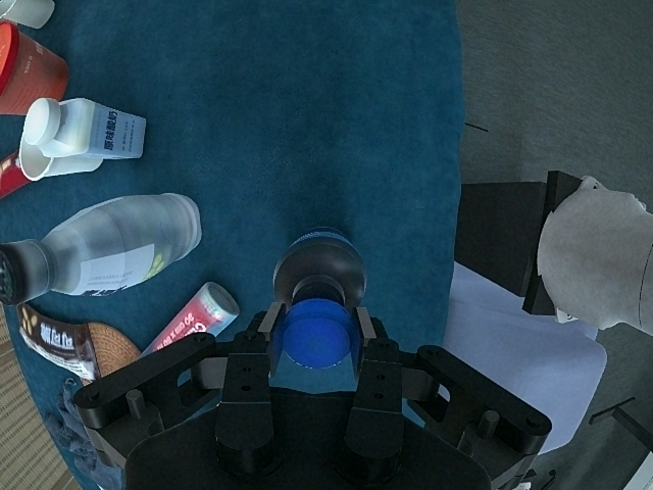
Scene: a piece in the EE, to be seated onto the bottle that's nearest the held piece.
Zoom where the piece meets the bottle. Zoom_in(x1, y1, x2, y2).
zoom_in(240, 240, 370, 370)
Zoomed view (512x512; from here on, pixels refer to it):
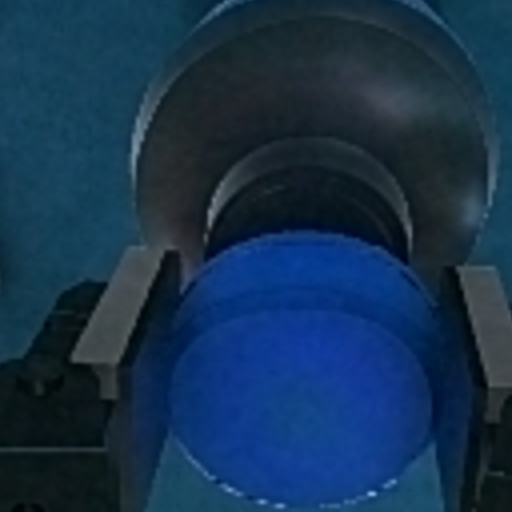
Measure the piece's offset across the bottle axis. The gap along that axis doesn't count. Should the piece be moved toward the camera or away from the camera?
toward the camera
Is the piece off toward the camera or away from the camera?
away from the camera
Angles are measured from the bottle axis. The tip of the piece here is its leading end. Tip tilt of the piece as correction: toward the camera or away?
As correction, the tip should be tilted 7.3° away from the camera.
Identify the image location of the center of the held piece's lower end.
(305, 342)
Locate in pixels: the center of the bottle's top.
(307, 270)
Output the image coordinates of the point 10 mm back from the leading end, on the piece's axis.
(304, 386)
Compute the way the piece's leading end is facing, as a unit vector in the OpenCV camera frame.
[0.00, -0.29, 0.96]
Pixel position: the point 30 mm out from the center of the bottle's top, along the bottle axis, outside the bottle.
(303, 371)
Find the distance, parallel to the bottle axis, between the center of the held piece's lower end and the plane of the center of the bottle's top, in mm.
7.9 mm
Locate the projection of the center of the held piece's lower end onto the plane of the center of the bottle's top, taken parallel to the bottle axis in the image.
(306, 318)
